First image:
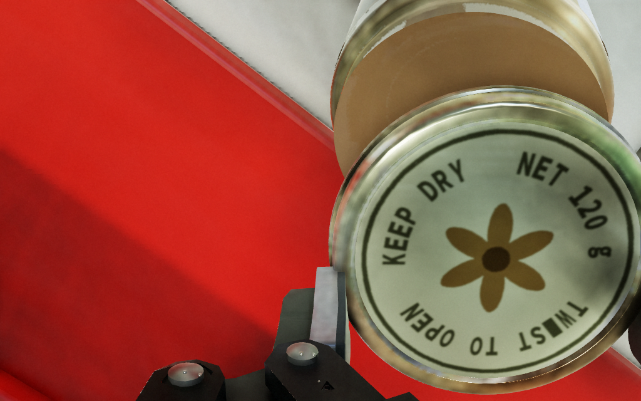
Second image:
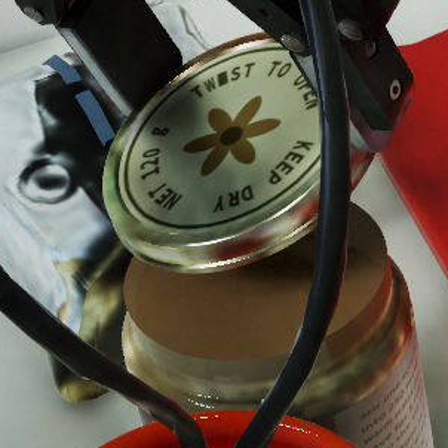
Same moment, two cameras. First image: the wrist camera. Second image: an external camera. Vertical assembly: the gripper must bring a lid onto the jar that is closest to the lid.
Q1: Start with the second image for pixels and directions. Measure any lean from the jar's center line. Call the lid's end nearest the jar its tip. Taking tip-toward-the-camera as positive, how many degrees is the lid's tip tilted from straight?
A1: -4 degrees
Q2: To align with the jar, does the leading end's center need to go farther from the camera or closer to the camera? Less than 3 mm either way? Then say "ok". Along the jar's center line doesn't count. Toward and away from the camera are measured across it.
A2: Closer
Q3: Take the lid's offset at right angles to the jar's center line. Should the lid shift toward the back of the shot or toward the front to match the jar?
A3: Toward the front
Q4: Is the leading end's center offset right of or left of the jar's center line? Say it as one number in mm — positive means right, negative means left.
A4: 4
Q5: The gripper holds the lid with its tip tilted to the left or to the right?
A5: The tip is tilted to the right.
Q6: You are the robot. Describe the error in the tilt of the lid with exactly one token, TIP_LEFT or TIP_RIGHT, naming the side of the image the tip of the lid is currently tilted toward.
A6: TIP_RIGHT
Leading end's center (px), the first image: (488, 243)
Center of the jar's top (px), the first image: (465, 142)
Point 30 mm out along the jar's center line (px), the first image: (464, 211)
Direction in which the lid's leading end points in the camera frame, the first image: [0.03, -0.36, 0.93]
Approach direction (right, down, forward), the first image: [0.18, -0.56, 0.81]
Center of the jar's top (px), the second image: (254, 269)
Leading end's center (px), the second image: (245, 157)
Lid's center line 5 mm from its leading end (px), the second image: (236, 144)
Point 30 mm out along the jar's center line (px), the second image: (233, 175)
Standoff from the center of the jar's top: 24 mm
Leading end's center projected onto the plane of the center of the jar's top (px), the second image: (260, 233)
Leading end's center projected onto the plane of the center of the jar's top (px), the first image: (487, 186)
